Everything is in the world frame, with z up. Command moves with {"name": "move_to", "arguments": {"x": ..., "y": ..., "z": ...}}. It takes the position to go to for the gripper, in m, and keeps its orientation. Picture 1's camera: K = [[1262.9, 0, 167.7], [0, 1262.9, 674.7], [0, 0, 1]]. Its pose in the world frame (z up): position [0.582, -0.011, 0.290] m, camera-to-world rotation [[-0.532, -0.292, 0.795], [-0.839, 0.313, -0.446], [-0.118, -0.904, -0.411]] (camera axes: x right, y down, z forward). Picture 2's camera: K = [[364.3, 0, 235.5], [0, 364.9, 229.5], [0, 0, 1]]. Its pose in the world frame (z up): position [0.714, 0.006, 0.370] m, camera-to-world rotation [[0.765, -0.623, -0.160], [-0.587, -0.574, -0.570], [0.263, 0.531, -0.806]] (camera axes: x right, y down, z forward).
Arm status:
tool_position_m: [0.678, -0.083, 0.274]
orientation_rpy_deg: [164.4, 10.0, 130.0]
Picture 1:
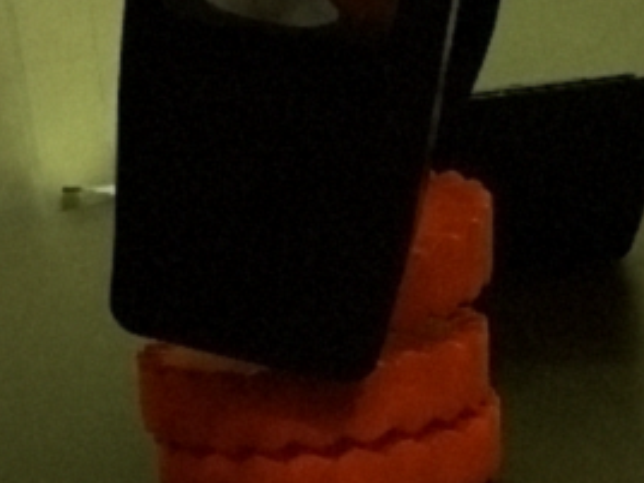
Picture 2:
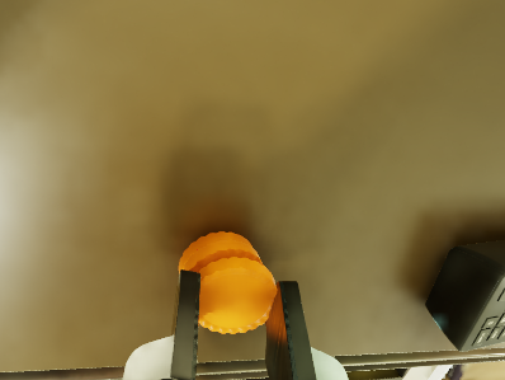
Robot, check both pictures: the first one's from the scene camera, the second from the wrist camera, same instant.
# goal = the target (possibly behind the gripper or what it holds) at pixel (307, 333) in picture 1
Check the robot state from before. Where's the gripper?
[0.678, -0.083, 0.274]
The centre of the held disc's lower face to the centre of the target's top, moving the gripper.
{"name": "move_to", "arguments": {"x": 0.677, "y": -0.081, "z": 0.270}}
